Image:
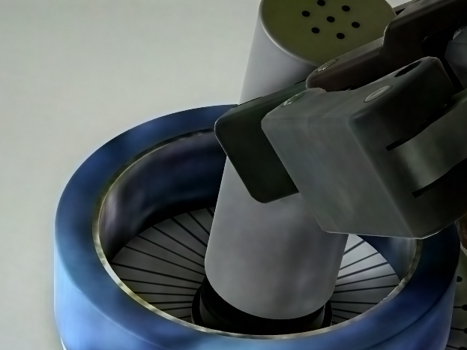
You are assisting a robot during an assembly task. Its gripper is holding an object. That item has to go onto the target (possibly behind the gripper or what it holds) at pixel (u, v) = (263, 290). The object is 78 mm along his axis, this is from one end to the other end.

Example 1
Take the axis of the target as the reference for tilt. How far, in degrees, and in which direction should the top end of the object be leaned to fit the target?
7° to the left
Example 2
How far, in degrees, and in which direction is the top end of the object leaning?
7° to the right
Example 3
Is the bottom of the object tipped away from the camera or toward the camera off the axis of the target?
away
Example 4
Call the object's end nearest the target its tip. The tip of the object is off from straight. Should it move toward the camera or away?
toward
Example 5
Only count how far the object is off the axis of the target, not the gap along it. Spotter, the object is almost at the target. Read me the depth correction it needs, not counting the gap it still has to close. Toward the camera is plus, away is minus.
+3.5 mm
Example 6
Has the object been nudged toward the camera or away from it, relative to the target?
Away from it
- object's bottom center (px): [270, 270]
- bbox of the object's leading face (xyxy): [204, 223, 335, 319]
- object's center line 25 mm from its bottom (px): [288, 195]
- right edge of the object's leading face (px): [335, 280]
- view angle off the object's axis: 45°
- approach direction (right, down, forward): [-0.05, 0.75, 0.66]
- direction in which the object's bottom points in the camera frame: [-0.16, 0.69, 0.71]
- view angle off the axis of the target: 48°
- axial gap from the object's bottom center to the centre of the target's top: 3.2 mm
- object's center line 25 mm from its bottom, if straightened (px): [276, 189]
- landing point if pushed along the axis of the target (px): [269, 280]
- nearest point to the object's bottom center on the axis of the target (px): [264, 280]
